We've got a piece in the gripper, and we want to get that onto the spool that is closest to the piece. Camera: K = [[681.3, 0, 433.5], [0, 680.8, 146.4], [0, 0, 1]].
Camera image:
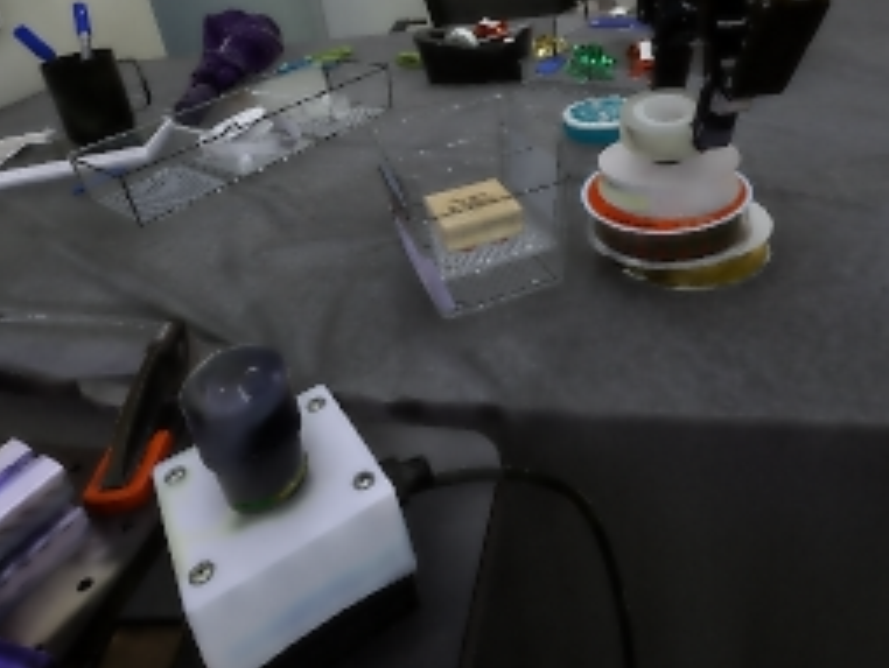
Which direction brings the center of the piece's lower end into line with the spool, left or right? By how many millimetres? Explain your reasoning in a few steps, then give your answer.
Lower end at [666, 136], spool at [666, 157]
Gap along the axis ≈ 14.0 mm
Pushed straight on, it lands at [666, 157]
Its miss has a component of 0.1 px left
Scale that way ≈ 1.72 px/mm
Offset = 0.1 / 1.72 = 0.1 mm
=> 0.1 mm right
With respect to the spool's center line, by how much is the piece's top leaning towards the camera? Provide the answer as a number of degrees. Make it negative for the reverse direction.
+12
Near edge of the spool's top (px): [668, 187]
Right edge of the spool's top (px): [740, 155]
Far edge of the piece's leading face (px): [665, 112]
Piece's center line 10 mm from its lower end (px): [666, 122]
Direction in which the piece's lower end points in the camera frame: [0.18, 0.82, 0.54]
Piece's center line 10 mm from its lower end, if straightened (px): [665, 120]
